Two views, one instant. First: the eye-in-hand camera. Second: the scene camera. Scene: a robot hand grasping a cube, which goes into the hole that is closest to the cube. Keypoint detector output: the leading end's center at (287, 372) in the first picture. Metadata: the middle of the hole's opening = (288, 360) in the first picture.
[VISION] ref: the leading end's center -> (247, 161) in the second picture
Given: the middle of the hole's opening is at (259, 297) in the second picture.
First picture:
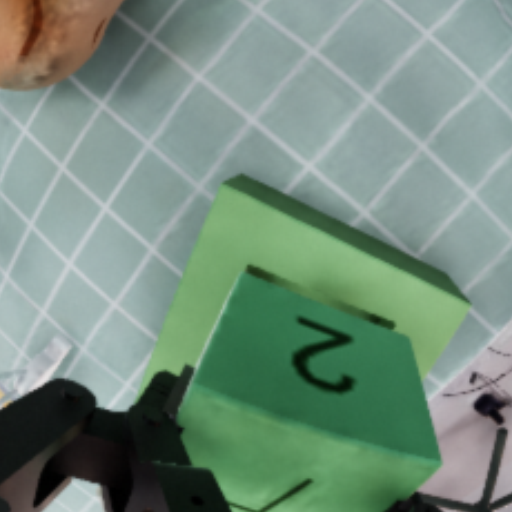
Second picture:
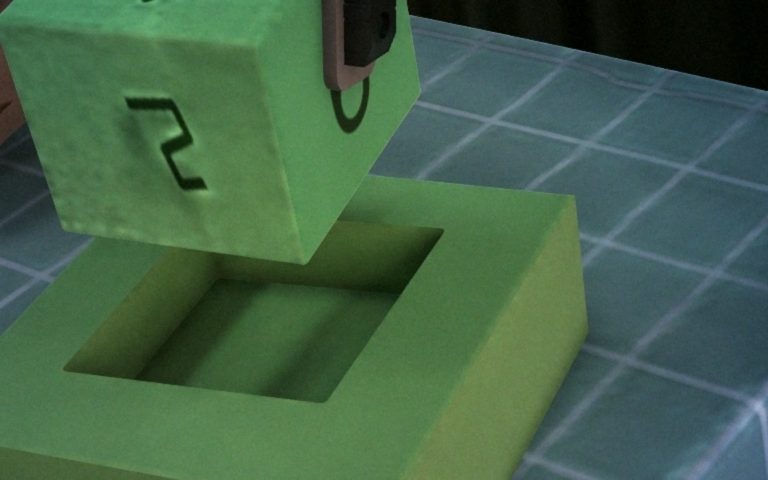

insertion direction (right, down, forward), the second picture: [0.14, 0.83, 0.53]

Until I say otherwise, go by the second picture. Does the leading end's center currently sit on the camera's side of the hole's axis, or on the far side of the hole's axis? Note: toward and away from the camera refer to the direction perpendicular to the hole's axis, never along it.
far side

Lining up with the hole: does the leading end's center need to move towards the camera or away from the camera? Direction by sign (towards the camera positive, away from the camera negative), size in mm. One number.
+13
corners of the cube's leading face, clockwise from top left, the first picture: (245, 260), (410, 336), (318, 453), (180, 397)

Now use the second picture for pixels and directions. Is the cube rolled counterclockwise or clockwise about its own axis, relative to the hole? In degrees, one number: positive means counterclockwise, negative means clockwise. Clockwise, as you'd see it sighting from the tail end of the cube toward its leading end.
-1

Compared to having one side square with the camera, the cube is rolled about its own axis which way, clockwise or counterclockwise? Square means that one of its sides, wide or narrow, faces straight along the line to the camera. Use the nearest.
clockwise
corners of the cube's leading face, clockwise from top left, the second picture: (199, 64), (422, 93), (303, 276), (61, 233)
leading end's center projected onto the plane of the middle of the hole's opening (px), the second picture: (269, 268)
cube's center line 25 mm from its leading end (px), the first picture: (280, 416)
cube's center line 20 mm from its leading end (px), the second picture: (231, 98)
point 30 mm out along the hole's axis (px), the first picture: (282, 395)
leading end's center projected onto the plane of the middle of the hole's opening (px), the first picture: (292, 336)
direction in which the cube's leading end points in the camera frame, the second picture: [0.14, 0.76, 0.63]

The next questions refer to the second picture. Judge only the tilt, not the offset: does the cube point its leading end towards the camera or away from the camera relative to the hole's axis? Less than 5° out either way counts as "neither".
away

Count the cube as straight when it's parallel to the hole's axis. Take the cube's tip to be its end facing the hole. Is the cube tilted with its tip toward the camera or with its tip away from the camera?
It's tilted 7° with its tip away from the camera.

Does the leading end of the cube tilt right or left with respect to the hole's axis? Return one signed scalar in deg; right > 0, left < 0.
+1

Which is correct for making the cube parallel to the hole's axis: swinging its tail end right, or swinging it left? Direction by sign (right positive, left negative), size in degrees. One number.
+1

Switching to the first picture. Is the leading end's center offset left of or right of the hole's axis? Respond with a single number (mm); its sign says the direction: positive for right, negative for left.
0
